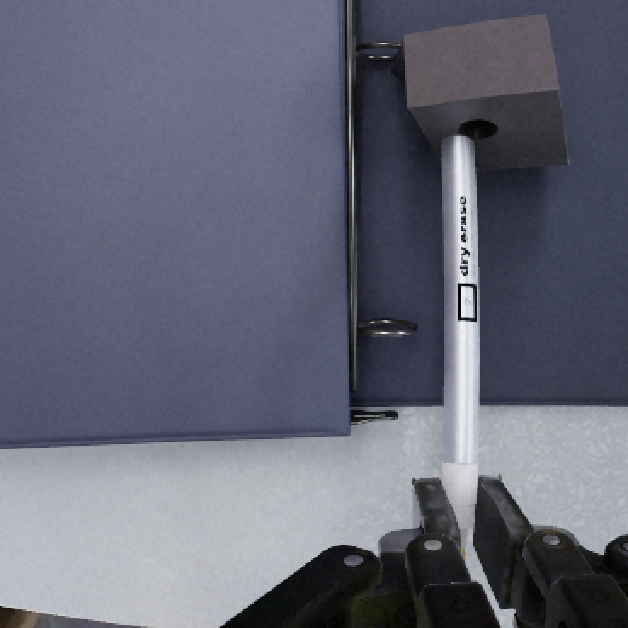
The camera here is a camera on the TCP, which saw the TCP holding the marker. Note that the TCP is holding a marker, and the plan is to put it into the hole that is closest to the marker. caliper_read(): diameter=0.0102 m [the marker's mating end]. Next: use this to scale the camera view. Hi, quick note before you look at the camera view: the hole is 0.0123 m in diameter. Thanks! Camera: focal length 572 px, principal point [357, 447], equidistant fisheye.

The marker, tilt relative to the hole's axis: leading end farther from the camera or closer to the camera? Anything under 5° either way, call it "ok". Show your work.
Leading end at [457, 141]
50 mm back along its center line: [461, 292]
If it were straight, that would be at [464, 291]
The difference has a component of 1.0 px farther from the camera
At about 0.81 px/mm, that's 1.0 / 0.81 = 1.2 mm
Its rear end leans asin(1.2 / 50) = 1° that way, so its leading end points closer to the camera
Final answer: ok
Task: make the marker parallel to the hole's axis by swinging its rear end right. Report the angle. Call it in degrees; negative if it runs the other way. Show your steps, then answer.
Leading end at [457, 141]
50 mm back along its center line: [461, 292]
If it were straight, that would be at [464, 291]
The difference has a component of 3.2 px left
At about 3.41 px/mm, that's 3.2 / 3.41 = 0.9 mm
Its rear end leans asin(0.9 / 50) = 1° that way, so its leading end points right
Final answer: 1
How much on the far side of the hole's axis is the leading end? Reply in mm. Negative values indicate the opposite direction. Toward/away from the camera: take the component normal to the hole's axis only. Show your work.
Leading end at [457, 141], hole at [477, 129]
Gap along the axis ≈ 0.8 mm
Pushed straight in, it lands at [457, 139]
Its miss has a component of 8.6 px farther from the camera
Scale that way ≈ 1.53 px/mm
Offset = 8.6 / 1.53 = 5.6 mm
Final answer: 5.6
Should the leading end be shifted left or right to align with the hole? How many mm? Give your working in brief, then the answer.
Leading end at [457, 141], hole at [477, 129]
Gap along the axis ≈ 0.8 mm
Pushed straight in, it lands at [457, 139]
Its miss has a component of 21.2 px left
Scale that way ≈ 3.24 px/mm
Offset = 21.2 / 3.24 = 6.5 mm
Final answer: right, 6.5 mm
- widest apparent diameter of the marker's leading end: 33 px
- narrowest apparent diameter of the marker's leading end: 14 px
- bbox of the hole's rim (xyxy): [457, 119, 498, 139]
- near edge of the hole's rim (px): [477, 119]
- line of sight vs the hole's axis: 60°
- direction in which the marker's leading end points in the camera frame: [0.01, -1.00, -0.06]
